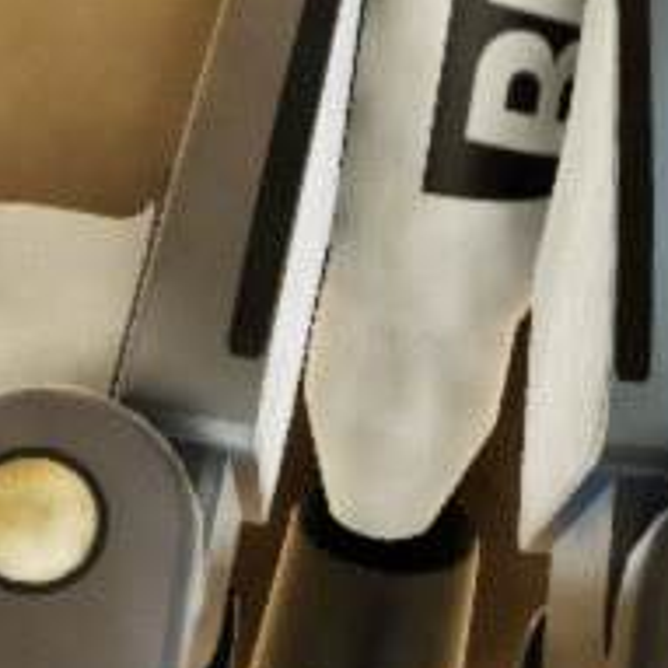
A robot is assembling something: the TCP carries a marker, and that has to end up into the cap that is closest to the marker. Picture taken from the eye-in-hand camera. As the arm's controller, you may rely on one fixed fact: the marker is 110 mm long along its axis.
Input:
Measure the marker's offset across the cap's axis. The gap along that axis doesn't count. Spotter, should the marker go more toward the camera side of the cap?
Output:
No

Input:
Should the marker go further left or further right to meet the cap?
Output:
right

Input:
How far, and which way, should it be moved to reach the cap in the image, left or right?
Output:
0.7 mm right
